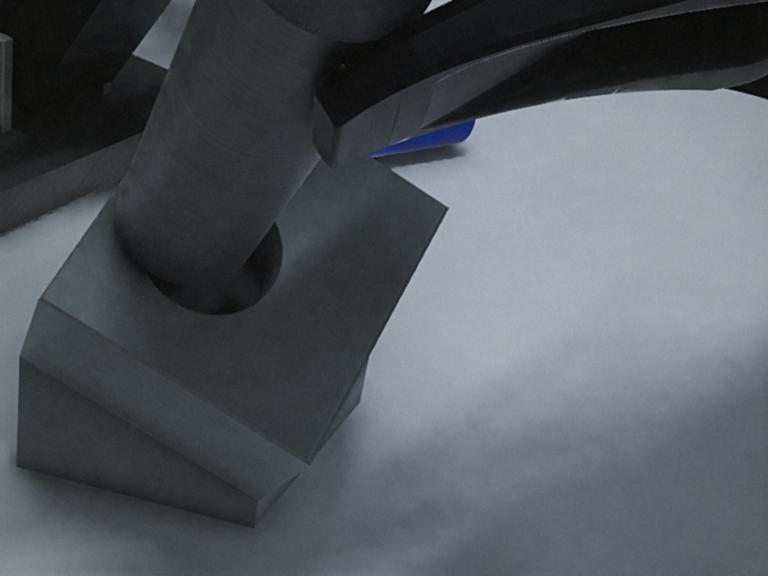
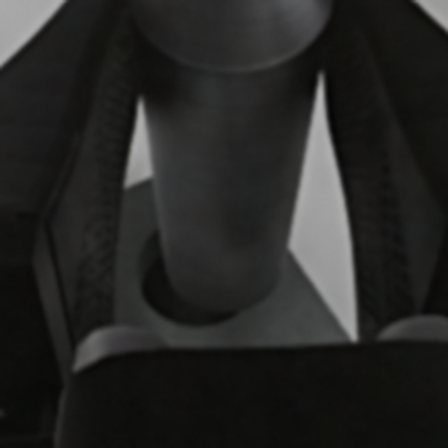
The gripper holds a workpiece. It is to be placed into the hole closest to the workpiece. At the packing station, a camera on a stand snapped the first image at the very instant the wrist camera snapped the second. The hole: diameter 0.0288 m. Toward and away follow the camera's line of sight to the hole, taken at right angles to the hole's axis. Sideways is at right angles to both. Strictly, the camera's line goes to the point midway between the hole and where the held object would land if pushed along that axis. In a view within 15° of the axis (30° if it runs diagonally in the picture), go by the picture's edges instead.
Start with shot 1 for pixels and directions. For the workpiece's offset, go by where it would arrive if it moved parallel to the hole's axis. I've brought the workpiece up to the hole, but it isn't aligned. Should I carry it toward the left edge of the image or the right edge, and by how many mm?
The right edge, 6.6 mm
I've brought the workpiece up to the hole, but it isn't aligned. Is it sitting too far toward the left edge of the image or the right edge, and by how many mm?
The left edge, 6.6 mm
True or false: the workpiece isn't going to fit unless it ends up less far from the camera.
True
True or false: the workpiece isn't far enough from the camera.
False
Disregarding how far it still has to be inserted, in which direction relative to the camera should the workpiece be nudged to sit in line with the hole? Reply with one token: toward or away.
toward
